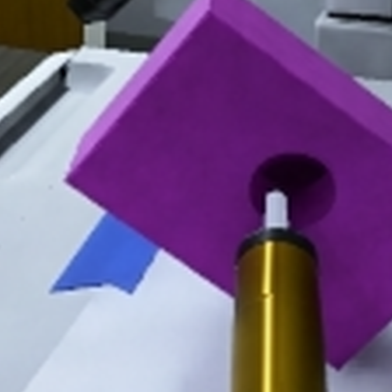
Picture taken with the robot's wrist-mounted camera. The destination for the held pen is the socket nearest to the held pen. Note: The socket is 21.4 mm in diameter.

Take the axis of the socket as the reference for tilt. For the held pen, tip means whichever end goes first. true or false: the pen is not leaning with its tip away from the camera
true
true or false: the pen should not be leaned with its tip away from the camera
false
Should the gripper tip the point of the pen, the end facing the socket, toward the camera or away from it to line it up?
Away from it
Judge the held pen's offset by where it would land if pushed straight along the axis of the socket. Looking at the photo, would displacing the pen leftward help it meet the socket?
No
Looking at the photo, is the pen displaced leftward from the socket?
Yes
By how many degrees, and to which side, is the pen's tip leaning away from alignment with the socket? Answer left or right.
2 degrees, left
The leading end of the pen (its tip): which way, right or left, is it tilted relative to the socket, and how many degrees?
Left, 2°
